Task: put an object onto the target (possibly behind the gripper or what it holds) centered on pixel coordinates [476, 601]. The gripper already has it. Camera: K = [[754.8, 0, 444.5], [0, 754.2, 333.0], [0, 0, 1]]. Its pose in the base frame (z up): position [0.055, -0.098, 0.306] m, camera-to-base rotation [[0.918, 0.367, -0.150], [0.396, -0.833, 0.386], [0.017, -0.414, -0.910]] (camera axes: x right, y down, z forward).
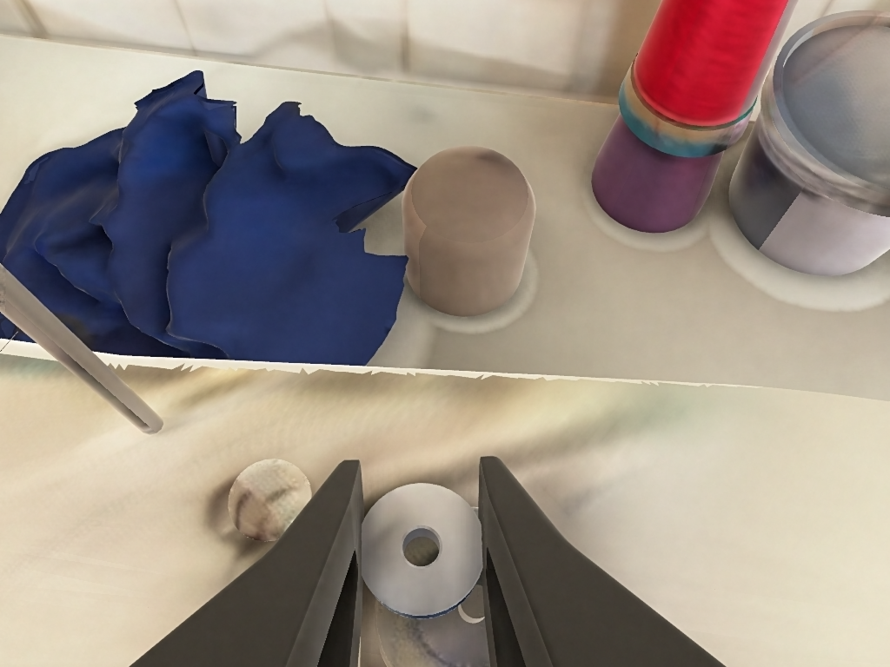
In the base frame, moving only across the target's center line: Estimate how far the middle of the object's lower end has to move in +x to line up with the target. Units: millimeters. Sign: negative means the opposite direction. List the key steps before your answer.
Move right ≈ 9.5 mm, along [0.92, 0.40, 0.00]
Move down in the image ≈ 7.4 mm, along [0.40, -0.92, 0.00]
x: 9.5 × 0.92 + 7.4 × 0.4 = 11.7 mm
So: +11.7
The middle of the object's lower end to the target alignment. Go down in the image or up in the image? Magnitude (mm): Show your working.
Lower end at (421, 554), target at (476, 601)
Gap along the axis ≈ 3.4 mm
Pushed straight on, it lands at (422, 557)
Its miss has a component of 44.2 px up in the image
Scale that way ≈ 5.96 px/mm
Offset = 44.2 / 5.96 = 7.4 mm
So: 7.4 mm down
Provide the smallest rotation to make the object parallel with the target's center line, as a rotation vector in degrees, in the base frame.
[0, 0, 0]
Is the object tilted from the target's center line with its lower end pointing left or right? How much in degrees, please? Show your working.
Lower end at (421, 554)
10 mm back along its center line: (421, 545)
If it were straight, that would be at (421, 545)
The difference has a component of 0.1 px left
At about 6.21 px/mm, that's 0.1 / 6.21 = 0.0 mm
Its top leans asin(0.0 / 10) = 0° that way
So: 0°
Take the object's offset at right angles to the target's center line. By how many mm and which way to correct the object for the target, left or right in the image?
9.5 mm right
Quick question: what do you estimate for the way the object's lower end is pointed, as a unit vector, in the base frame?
[0.00, 0.00, -1.00]
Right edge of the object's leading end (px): (482, 554)
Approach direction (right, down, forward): [-0.02, 0.41, 0.91]
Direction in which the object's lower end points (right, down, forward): [-0.02, 0.41, 0.91]
